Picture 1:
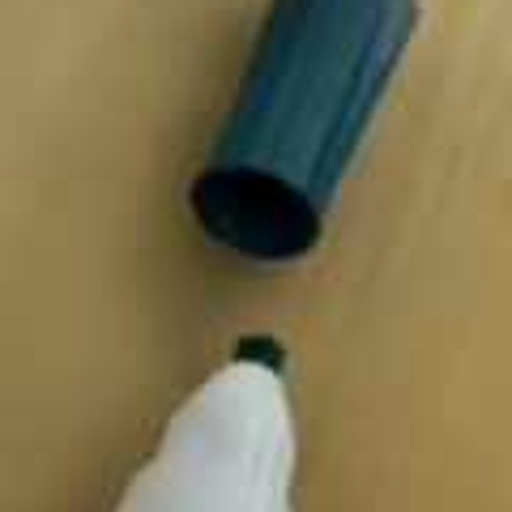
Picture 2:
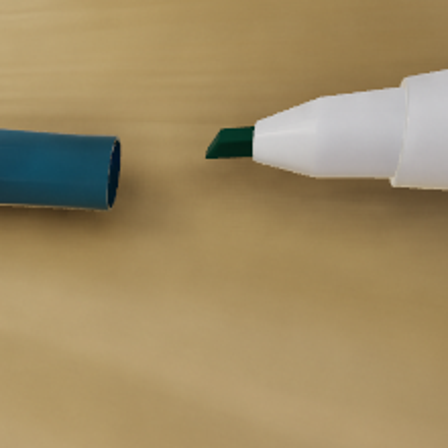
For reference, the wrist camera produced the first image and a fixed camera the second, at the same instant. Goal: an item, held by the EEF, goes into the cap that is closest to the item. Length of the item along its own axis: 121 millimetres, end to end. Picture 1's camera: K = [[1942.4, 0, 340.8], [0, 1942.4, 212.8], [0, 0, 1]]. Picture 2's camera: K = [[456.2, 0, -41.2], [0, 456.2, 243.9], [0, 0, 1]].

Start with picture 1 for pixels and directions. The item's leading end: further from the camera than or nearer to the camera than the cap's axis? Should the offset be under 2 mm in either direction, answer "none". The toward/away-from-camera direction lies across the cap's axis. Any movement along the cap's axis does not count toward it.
none

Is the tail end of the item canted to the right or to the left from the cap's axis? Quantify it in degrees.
3 degrees right

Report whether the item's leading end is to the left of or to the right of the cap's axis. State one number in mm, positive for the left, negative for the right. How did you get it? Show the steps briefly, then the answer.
Leading end at (258, 339), cap at (254, 213)
Gap along the axis ≈ 14.7 mm
Pushed straight in, it lands at (302, 233)
Its miss has a component of 51.9 px to the right
Scale that way ≈ 9.55 px/mm
Offset = 51.9 / 9.55 = 5.4 mm
Final answer: -5.4

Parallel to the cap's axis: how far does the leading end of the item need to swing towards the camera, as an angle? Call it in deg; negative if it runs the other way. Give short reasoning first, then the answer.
If it were straight, the item would be seen about 54° from end-on
It's seen about 43° from end-on
Its tail end leans 54 - 43 = 11° nearer to the camera, so its leading end points further from the camera
Final answer: 11
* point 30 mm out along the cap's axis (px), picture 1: (155, 438)
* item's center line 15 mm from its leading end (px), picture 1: (226, 443)
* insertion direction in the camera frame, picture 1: [0.28, -0.71, 0.64]
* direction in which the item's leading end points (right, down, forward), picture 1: [0.17, -0.60, 0.78]
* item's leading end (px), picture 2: (205, 148)
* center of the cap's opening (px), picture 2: (114, 174)
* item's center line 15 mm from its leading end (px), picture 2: (312, 142)
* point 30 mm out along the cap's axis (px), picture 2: (306, 184)
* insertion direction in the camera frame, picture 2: [-0.89, -0.12, 0.44]
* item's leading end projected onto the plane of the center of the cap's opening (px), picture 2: (118, 145)

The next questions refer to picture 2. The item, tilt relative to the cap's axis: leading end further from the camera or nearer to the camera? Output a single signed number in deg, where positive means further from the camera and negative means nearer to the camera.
11

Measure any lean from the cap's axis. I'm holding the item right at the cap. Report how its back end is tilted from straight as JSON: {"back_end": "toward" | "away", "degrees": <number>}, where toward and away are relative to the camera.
{"back_end": "toward", "degrees": 11}
